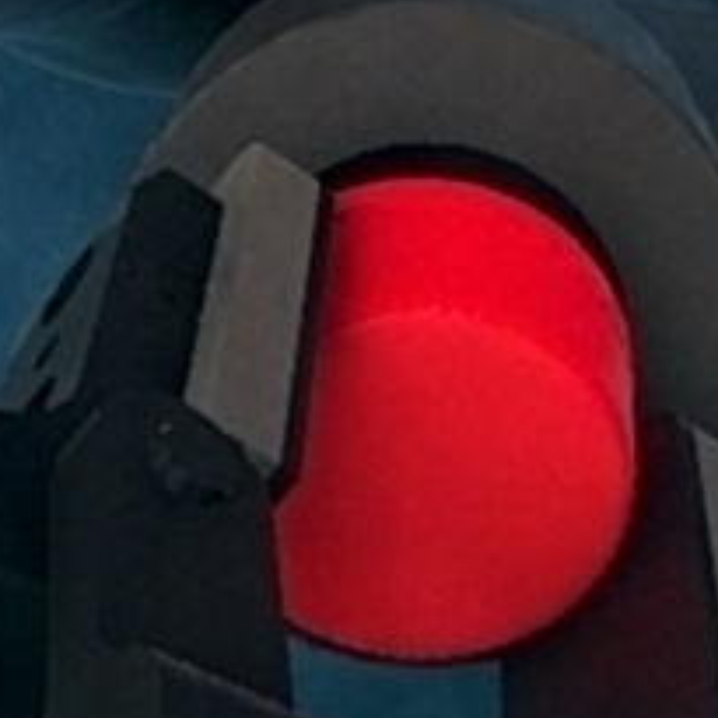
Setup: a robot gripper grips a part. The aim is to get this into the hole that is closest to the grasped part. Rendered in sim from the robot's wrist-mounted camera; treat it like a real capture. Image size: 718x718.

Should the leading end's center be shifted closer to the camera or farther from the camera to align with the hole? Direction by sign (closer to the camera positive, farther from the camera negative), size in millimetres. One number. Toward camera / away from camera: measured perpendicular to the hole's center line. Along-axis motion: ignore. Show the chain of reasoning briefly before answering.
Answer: Leading end at (424, 358), hole at (431, 338)
Gap along the axis ≈ 10.9 mm
Pushed straight in, it lands at (427, 316)
Its miss has a component of 21.0 px closer to the camera
Scale that way ≈ 12.32 px/mm
Offset = 21.0 / 12.32 = 1.7 mm
=> -1.7

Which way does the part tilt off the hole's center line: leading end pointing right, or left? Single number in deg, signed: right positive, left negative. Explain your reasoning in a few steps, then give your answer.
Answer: Leading end at (424, 358)
10 mm back along its center line: (419, 435)
If it were straight, that would be at (422, 400)
The difference has a component of 1.1 px left
At about 13.84 px/mm, that's 1.1 / 13.84 = 0.1 mm
Its back end leans asin(0.1 / 10) = 1° that way, so its leading end points right
=> 1

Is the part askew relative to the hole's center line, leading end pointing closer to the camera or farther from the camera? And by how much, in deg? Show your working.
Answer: Leading end at (424, 358)
10 mm back along its center line: (419, 435)
If it were straight, that would be at (422, 400)
The difference has a component of 37.5 px farther from the camera
At about 13.69 px/mm, that's 37.5 / 13.69 = 2.7 mm
Its back end leans asin(2.7 / 10) = 16° that way, so its leading end points closer to the camera
=> closer, 16°
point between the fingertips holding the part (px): (419, 436)
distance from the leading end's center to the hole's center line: 1.8 mm
